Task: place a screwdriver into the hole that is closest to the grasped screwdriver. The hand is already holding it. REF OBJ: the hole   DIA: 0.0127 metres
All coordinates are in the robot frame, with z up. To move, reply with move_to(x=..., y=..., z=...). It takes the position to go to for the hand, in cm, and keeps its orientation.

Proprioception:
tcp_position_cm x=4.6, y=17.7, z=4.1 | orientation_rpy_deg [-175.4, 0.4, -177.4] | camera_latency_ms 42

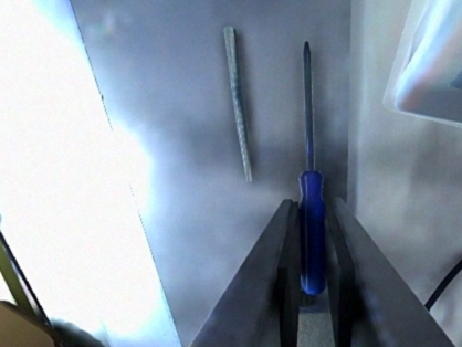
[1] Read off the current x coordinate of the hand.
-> 4.6 cm

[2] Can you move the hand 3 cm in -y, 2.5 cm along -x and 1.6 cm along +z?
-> move_to(x=2.1, y=14.7, z=5.7)
